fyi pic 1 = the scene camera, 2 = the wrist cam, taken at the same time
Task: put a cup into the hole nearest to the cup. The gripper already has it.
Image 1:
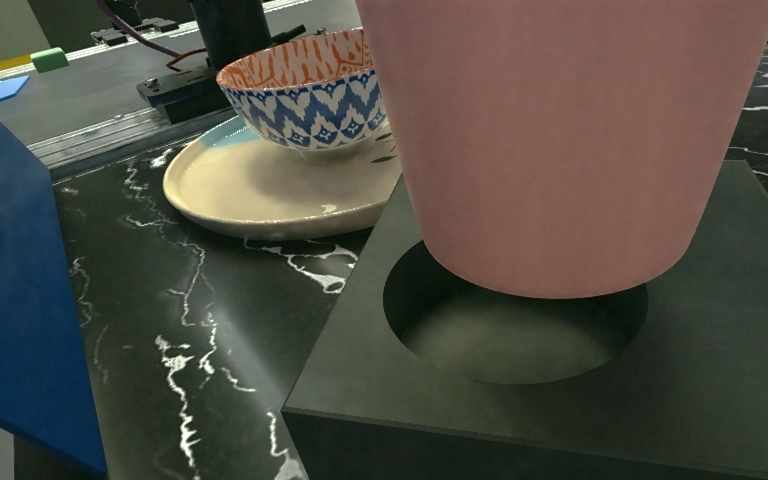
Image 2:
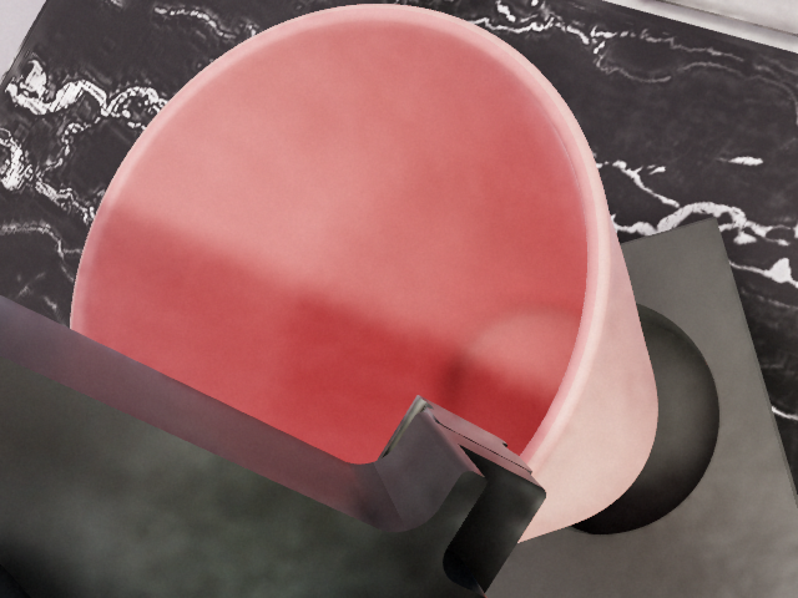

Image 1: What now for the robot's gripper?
Move the cup 9.7 mm to the left. Then push it straight in.
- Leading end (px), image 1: (546, 218)
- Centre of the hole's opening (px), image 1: (507, 283)
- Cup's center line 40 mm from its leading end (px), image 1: (549, 45)
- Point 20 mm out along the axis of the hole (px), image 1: (504, 219)
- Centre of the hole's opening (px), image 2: (594, 412)
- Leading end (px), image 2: (543, 410)
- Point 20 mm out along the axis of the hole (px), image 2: (578, 401)
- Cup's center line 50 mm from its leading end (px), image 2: (483, 376)
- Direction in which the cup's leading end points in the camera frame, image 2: [0.40, 0.26, 0.88]
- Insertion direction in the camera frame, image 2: [0.40, 0.26, 0.88]
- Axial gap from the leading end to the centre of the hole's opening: 20.3 mm
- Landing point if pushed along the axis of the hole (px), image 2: (561, 421)
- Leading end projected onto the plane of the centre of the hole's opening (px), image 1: (545, 284)
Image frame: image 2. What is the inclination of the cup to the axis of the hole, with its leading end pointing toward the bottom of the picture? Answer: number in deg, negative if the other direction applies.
-0.2
